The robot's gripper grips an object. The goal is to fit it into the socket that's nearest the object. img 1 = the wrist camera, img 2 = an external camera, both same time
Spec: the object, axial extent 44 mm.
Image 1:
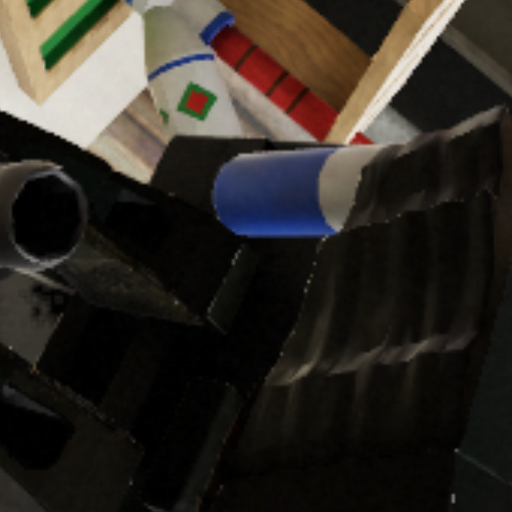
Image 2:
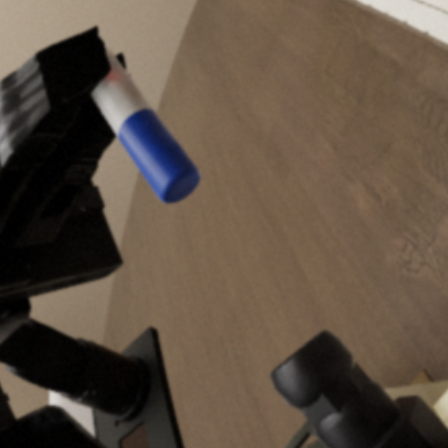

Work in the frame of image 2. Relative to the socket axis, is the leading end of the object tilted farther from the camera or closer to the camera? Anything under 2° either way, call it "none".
none
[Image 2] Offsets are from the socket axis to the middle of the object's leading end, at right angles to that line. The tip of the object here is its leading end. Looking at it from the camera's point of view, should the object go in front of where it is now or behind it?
behind
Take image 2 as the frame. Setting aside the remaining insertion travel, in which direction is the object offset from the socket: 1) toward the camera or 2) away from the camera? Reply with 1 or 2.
1
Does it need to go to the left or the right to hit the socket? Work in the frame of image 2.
left
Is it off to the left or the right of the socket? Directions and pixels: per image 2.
right
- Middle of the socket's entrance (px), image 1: (48, 214)
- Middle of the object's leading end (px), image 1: (239, 195)
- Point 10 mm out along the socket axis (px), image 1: (93, 213)
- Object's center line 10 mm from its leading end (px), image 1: (301, 192)
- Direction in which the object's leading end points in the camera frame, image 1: [-0.68, 0.14, 0.72]
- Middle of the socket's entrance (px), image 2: (297, 351)
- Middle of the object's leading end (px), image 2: (182, 189)
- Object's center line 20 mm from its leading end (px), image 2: (130, 116)
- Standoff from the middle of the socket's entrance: 34.9 mm
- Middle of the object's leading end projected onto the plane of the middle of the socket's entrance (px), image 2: (305, 345)
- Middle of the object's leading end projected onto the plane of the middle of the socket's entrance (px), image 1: (62, 201)
